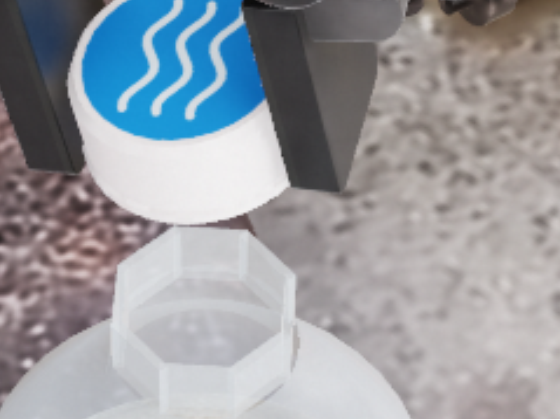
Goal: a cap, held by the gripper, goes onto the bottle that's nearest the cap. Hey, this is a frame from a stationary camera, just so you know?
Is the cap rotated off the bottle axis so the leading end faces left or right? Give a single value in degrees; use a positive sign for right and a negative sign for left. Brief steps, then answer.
Leading end at (204, 125)
10 mm back along its center line: (189, 77)
If it were straight, that would be at (203, 77)
The difference has a component of 14.5 px left
At about 7.87 px/mm, that's 14.5 / 7.87 = 1.8 mm
Its rear end leans asin(1.8 / 10) = 10° that way, so its leading end points right
=> 10
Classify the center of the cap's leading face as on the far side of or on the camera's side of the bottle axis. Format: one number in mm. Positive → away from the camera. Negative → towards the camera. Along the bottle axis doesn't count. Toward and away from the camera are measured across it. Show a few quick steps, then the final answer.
Leading end at (204, 125), bottle at (204, 299)
Gap along the axis ≈ 34.3 mm
Pushed straight on, it lands at (205, 280)
Its miss has a component of 19.0 px away from the camera
Scale that way ≈ 5.97 px/mm
Offset = 19.0 / 5.97 = 3.2 mm
=> 3.2
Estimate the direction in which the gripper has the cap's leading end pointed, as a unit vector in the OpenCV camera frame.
[0.15, 0.62, 0.77]
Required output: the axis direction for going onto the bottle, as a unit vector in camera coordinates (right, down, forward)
[-0.03, 0.63, 0.78]
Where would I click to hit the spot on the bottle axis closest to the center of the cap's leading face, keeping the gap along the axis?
(203, 145)
